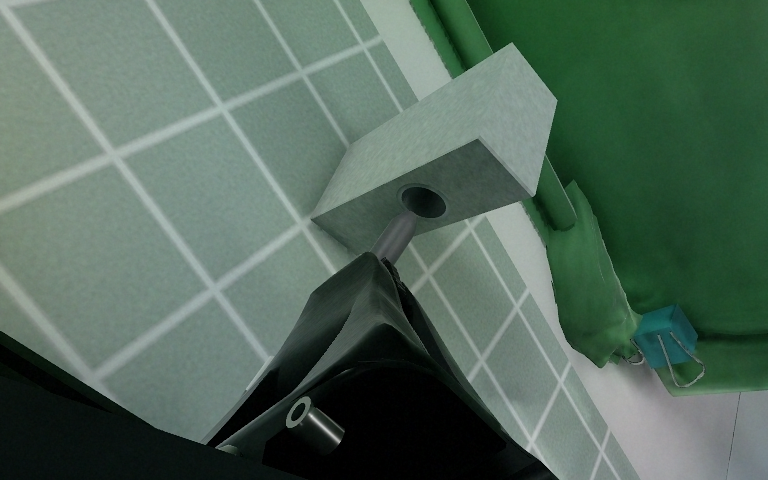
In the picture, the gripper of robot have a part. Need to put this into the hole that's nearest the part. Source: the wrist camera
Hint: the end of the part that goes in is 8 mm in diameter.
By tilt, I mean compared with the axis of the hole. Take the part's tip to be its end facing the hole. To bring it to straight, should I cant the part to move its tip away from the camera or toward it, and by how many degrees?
Tip away from the camera, 7.7°

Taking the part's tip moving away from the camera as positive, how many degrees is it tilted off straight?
-7.7°

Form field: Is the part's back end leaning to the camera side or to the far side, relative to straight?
The back end leans 7.7° to the far side.

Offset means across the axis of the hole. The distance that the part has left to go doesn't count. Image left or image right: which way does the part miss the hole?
Image left

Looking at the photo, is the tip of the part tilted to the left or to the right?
To the right.

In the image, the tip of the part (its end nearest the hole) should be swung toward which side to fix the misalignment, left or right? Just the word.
left

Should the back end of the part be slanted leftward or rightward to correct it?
It should be slanted rightward.

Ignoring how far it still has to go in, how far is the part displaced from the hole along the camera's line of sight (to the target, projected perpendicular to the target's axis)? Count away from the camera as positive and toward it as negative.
+2 mm

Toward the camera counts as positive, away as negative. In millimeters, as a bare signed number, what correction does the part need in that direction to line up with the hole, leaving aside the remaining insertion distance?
2
